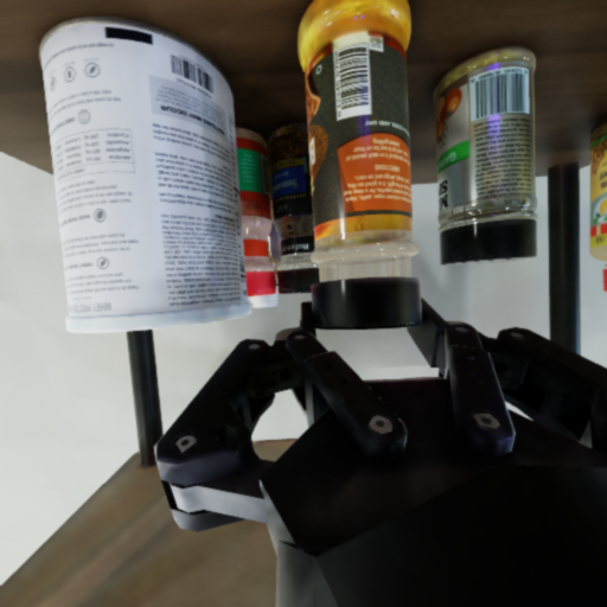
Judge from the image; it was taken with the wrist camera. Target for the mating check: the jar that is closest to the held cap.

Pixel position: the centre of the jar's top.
(363, 261)
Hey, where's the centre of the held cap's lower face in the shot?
(363, 283)
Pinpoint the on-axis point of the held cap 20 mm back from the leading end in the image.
(365, 321)
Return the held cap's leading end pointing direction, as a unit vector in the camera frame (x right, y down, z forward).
[-0.04, -1.00, 0.03]
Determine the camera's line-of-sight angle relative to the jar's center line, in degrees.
86.0°
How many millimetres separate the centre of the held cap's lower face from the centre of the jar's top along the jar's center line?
11 mm
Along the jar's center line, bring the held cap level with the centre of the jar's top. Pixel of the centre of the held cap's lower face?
(362, 261)
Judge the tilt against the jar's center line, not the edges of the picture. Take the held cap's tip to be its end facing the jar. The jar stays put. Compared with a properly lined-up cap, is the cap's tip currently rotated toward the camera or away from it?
The tip is rotated 5.1° away from the camera.
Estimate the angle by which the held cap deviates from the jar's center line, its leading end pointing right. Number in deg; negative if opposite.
0.2
